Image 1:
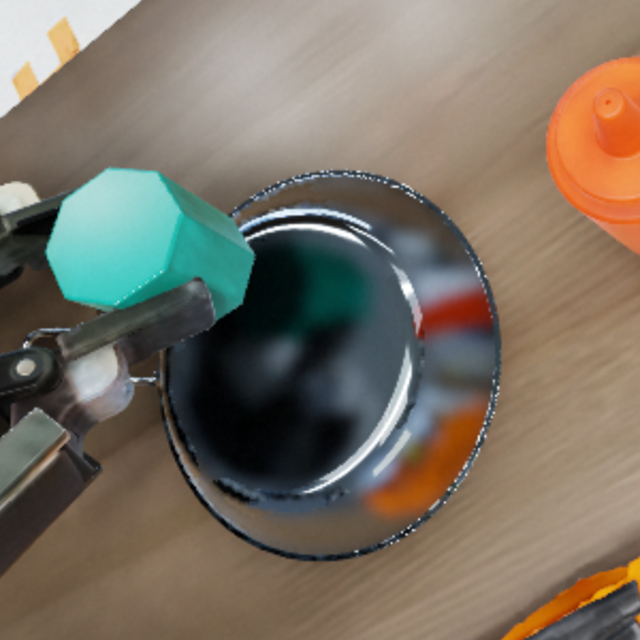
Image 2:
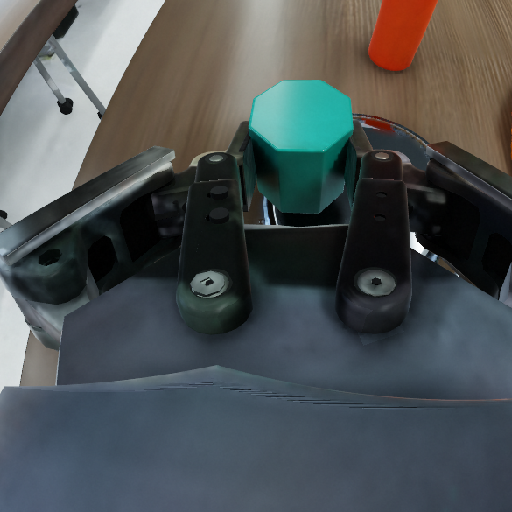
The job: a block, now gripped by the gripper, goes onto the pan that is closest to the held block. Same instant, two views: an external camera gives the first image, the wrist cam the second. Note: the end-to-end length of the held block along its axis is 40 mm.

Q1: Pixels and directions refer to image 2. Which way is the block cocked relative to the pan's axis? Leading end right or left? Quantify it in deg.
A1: 2° right
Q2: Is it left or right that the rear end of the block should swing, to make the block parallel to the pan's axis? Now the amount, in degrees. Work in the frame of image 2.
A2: 2° right
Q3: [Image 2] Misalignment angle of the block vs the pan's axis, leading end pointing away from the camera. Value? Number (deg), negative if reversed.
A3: -9
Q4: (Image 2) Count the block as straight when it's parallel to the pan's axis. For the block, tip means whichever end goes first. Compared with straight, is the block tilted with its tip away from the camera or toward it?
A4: It's tilted with its tip toward the camera.
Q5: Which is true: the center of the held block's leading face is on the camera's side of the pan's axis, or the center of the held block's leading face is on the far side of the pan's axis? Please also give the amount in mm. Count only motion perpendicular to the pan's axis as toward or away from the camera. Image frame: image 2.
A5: 7.5 mm to the camera's side
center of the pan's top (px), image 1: [278, 354]
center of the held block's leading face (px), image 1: [196, 272]
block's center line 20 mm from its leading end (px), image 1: [157, 255]
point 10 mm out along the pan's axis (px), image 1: [260, 353]
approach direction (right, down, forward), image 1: [0.32, 0.17, 0.93]
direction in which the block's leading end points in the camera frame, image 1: [0.20, 0.27, 0.94]
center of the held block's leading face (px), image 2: [301, 177]
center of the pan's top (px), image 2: [364, 193]
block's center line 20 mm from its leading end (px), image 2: [301, 147]
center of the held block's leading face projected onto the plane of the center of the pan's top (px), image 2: [301, 194]
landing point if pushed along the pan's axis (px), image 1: [233, 281]
